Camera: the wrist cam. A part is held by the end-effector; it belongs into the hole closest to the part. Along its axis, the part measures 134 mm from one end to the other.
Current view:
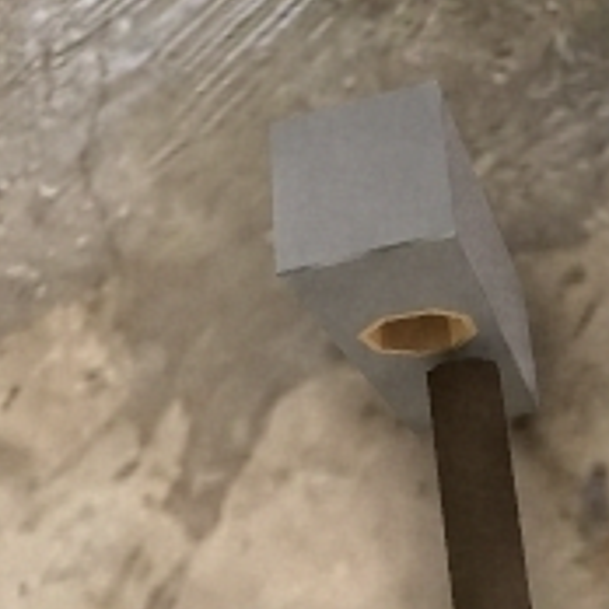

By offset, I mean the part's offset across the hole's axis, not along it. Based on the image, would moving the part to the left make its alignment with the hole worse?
No
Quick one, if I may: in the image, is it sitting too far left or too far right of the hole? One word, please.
right
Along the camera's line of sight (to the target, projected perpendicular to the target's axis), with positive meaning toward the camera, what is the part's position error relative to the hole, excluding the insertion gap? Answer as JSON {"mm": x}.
{"mm": -9.1}
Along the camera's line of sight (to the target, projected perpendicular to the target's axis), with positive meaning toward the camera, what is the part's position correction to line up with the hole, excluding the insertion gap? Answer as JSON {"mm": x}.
{"mm": 9.1}
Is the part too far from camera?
Yes
